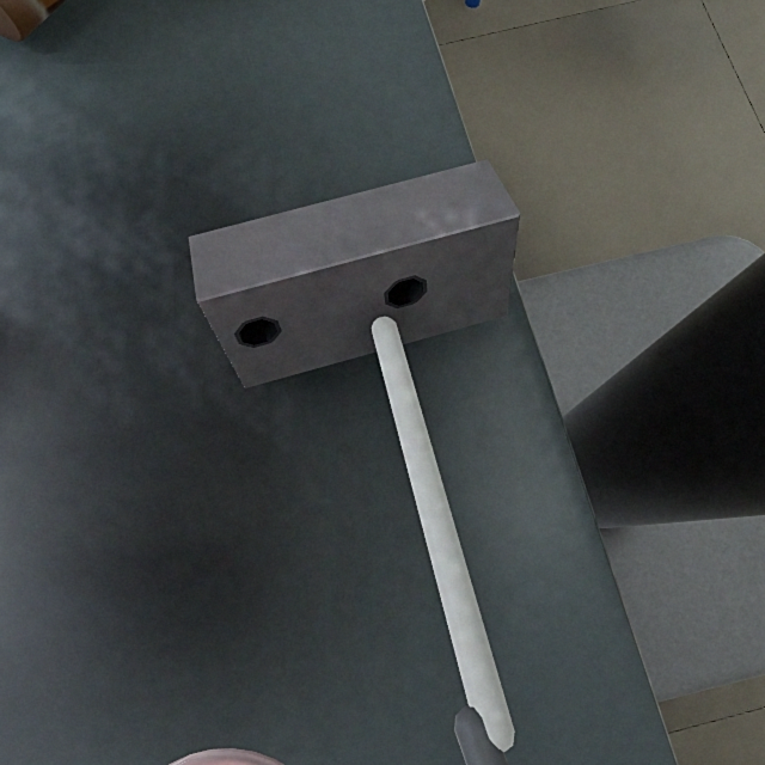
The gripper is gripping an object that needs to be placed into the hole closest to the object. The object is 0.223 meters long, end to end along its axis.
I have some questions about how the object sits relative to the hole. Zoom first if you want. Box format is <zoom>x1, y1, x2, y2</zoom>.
<zoom>310, 230, 480, 400</zoom>
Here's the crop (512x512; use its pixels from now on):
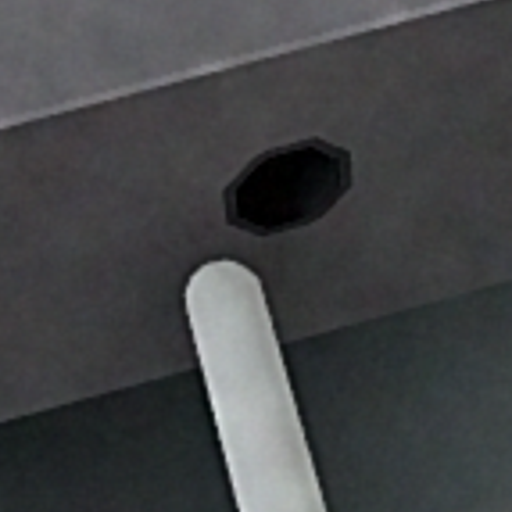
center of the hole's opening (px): [288, 188]
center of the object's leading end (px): [214, 272]
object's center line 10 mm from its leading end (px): [248, 367]
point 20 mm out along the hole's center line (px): [365, 383]
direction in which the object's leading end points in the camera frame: [-0.27, -0.79, 0.55]
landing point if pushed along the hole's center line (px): [204, 245]
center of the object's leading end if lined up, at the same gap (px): [298, 215]

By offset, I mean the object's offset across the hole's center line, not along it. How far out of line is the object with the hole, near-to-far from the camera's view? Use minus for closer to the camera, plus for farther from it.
+2.9 mm

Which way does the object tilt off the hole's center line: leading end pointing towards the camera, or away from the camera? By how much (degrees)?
1° away
